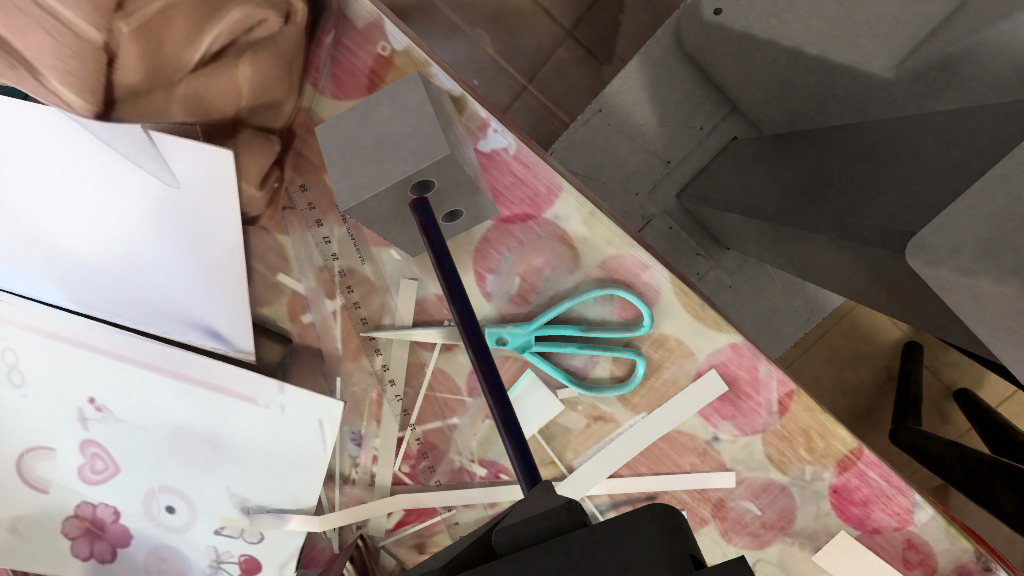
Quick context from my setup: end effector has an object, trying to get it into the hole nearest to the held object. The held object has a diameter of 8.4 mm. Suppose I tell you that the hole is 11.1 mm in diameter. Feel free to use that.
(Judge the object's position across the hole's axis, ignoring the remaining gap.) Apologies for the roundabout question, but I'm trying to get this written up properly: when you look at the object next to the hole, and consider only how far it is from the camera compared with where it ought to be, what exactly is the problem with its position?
It's too close to the camera
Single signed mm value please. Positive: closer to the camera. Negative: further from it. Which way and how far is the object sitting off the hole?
2
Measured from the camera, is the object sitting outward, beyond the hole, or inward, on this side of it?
Inward
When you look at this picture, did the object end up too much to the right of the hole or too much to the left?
left
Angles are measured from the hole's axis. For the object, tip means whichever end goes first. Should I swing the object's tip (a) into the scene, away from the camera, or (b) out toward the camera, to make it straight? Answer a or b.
a
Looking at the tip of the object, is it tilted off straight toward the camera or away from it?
Toward
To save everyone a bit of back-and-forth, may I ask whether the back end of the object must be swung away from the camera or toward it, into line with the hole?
Toward
